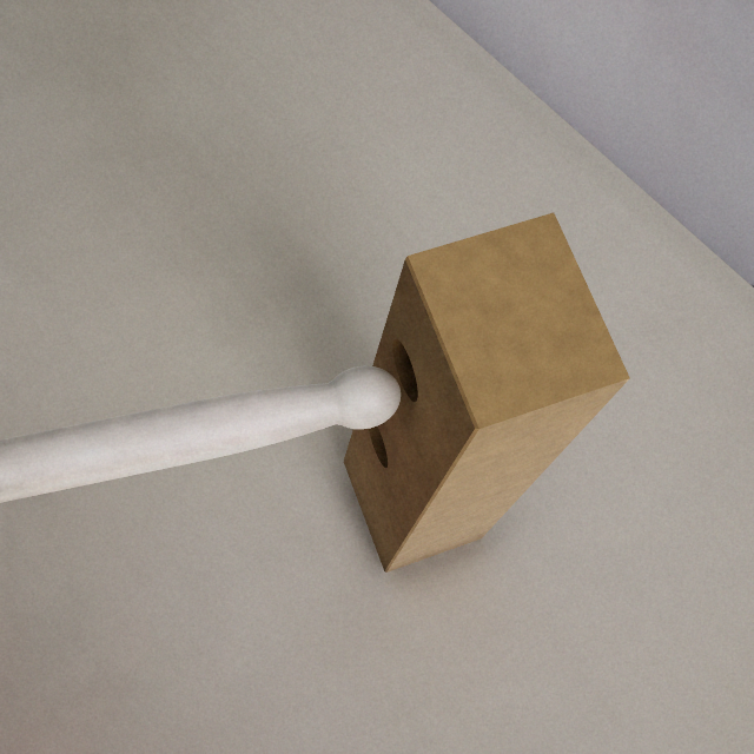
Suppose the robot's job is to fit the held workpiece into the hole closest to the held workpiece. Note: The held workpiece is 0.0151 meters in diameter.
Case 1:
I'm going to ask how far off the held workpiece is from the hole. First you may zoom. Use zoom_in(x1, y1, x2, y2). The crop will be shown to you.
zoom_in(180, 230, 470, 520)
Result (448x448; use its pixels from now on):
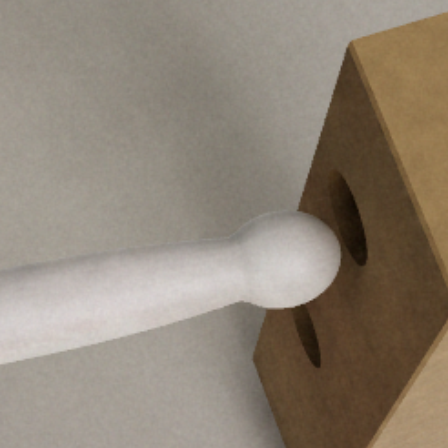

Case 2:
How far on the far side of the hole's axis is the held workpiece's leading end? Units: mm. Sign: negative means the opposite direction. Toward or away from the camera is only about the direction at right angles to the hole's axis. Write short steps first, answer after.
Leading end at (339, 247), hole at (347, 217)
Gap along the axis ≈ 1.8 mm
Pushed straight in, it lands at (350, 244)
Its miss has a component of 5.2 px further from the camera
Scale that way ≈ 1.52 px/mm
Offset = 5.2 / 1.52 = 3.4 mm
So: 3.4

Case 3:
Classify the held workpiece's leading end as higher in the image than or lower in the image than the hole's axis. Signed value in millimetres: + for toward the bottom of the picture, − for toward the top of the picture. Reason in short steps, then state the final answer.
Leading end at (339, 247), hole at (347, 217)
Gap along the axis ≈ 1.8 mm
Pushed straight in, it lands at (350, 244)
Its miss has a component of 26.6 px toward the bottom of the picture
Scale that way ≈ 6.41 px/mm
Offset = 26.6 / 6.41 = 4.1 mm
So: 4.1

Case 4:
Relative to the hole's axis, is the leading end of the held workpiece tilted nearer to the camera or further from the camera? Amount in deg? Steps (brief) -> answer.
If it were straight, the held workpiece would be seen about 77° from end-on
It's seen about 80° from end-on
Its tail end leans 80 - 77 = 3° further from the camera, so its leading end points nearer to the camera
So: nearer, 3 degrees

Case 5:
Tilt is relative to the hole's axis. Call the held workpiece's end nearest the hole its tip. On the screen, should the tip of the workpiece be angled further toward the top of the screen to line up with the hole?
Yes

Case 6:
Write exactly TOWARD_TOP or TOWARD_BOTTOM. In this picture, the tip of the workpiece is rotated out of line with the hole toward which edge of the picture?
TOWARD_BOTTOM
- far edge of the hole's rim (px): (336, 221)
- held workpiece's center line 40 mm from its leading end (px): (87, 298)
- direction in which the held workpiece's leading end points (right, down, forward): [0.97, -0.19, 0.15]
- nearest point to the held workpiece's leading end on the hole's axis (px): (336, 220)
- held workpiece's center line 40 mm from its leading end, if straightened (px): (95, 326)
